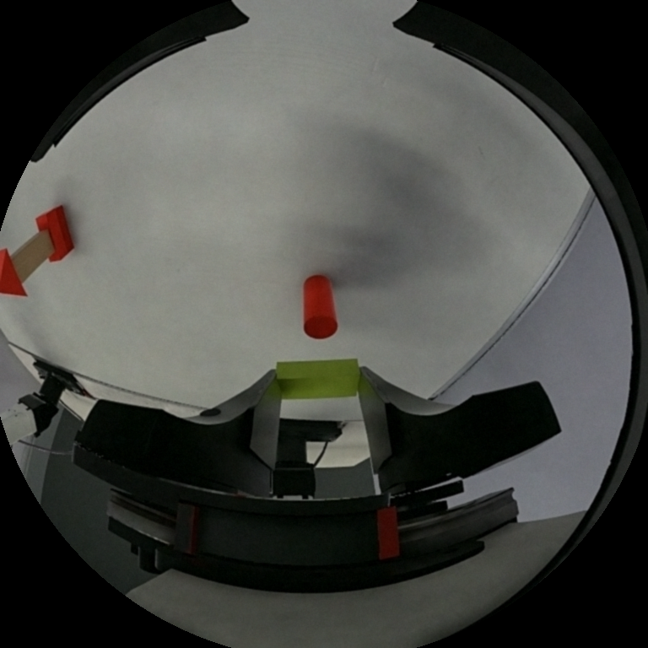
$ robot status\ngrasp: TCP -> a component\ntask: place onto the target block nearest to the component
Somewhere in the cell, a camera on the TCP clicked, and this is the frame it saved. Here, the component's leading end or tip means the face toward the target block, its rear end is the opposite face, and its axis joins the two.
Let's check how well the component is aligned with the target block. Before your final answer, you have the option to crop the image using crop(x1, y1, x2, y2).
crop(250, 290, 380, 420)
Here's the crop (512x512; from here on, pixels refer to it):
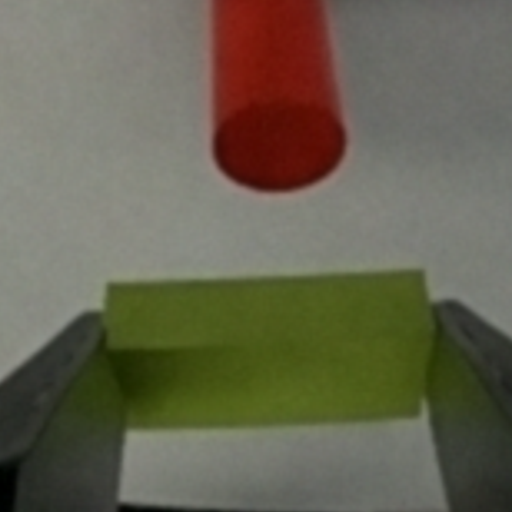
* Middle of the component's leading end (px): (267, 323)
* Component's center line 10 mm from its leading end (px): (269, 373)
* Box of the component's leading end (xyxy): [105, 267, 424, 368]
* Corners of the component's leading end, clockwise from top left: (105, 281), (424, 267), (411, 356), (130, 368)
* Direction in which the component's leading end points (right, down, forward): [-0.04, -0.68, 0.74]
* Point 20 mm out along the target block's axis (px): (287, 236)
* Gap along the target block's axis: 30 mm
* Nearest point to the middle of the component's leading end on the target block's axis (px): (291, 284)
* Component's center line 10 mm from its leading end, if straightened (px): (271, 374)
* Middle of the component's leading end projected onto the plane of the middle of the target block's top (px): (259, 190)
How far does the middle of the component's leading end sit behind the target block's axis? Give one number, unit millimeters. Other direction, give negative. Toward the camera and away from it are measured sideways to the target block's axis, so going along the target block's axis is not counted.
+11
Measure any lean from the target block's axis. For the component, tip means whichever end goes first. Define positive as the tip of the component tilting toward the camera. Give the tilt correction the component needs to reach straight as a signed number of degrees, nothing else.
2
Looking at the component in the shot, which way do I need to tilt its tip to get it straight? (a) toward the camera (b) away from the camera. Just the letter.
a
